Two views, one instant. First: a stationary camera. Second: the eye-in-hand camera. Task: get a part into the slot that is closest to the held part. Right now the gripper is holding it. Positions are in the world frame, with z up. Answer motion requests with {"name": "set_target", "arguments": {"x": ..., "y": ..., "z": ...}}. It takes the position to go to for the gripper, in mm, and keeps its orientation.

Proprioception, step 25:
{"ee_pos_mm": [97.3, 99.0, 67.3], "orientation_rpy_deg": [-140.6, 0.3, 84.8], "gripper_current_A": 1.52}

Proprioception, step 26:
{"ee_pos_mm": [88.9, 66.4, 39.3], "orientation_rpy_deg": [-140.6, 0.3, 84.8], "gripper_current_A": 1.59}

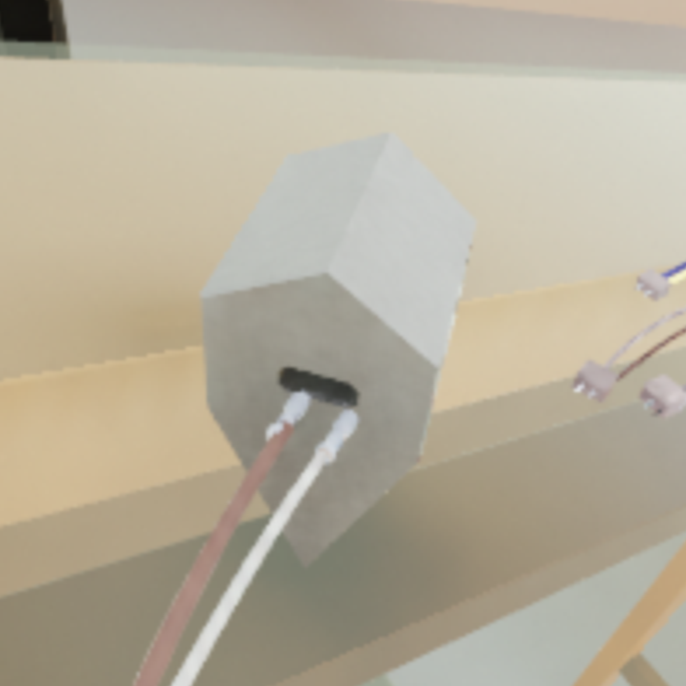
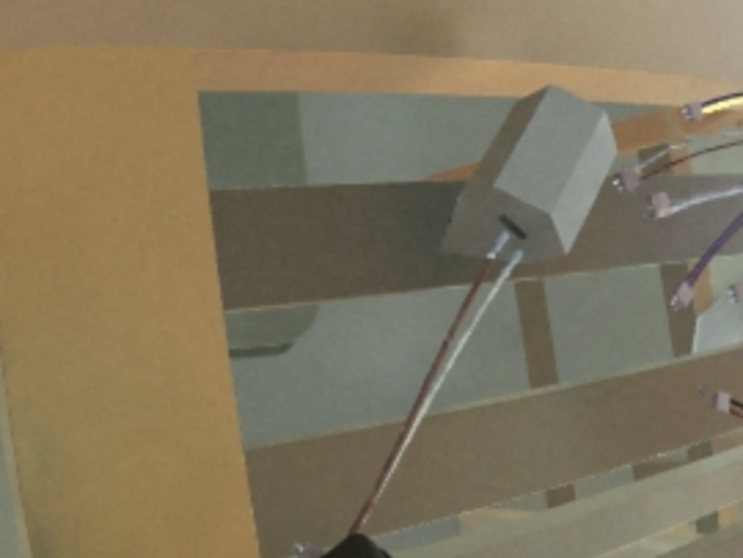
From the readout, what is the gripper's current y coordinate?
66.4
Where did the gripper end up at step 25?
[97.3, 99.0, 67.3]
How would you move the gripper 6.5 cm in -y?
{"name": "set_target", "arguments": {"x": 88.9, "y": 1.4, "z": 39.3}}
